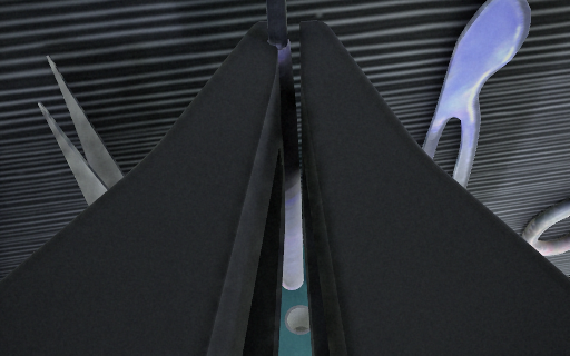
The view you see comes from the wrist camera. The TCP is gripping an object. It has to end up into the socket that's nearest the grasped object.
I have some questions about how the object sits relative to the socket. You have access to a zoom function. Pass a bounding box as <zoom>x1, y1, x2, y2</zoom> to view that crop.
<zoom>200, 116, 440, 356</zoom>
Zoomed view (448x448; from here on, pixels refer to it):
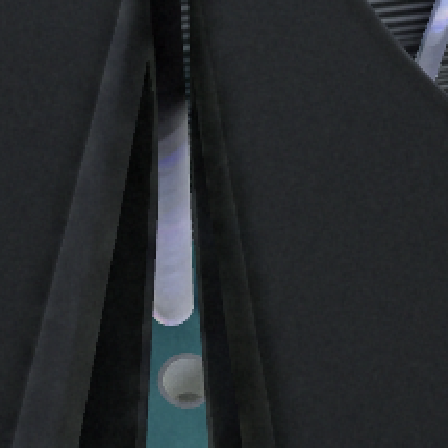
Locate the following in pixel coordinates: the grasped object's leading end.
(171, 307)
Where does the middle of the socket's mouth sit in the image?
(186, 380)
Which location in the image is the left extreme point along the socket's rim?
(163, 381)
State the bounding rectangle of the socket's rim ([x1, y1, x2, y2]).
[163, 358, 210, 402]
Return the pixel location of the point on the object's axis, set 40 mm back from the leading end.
(155, 35)
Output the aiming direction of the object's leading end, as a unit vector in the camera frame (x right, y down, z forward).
[0.04, 0.60, 0.80]
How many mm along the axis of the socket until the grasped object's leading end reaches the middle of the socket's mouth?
22.0 mm
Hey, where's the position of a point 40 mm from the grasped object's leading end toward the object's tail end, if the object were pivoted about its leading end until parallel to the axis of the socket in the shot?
(152, 30)
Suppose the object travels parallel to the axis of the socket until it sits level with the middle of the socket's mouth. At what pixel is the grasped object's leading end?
(177, 397)
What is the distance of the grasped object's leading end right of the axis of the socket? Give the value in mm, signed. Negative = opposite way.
-1.2
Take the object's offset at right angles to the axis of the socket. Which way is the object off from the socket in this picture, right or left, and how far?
Left, 1.2 mm
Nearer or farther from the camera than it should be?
nearer
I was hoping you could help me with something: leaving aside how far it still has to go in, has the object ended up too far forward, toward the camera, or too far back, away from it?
forward
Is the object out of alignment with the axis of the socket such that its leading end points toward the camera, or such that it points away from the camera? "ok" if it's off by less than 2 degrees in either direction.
ok
